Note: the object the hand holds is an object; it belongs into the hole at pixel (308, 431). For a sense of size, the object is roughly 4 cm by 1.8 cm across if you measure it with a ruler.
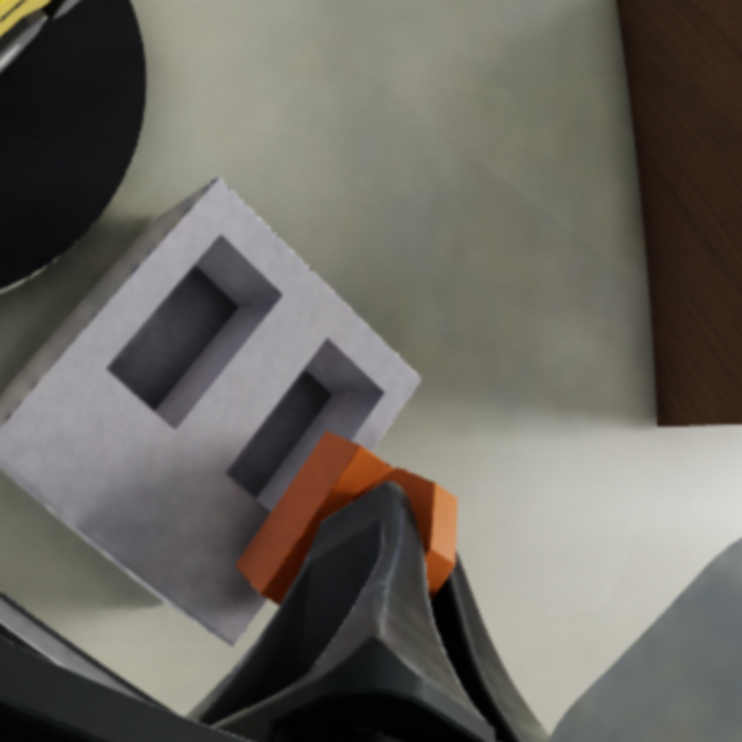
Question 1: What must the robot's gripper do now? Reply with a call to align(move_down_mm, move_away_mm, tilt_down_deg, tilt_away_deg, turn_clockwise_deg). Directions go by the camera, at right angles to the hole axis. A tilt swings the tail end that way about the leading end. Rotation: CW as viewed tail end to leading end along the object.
align(-21.1, 0.1, -9, 5, 7)
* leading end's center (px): (308, 516)
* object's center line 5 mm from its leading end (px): (316, 521)
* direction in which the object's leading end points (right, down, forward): [-0.40, 0.03, 0.92]
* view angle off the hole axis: 26 degrees
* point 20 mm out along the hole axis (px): (346, 433)
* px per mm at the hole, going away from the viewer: 3.6
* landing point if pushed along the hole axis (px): (297, 513)
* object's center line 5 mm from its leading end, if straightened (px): (318, 518)
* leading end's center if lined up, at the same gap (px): (320, 432)
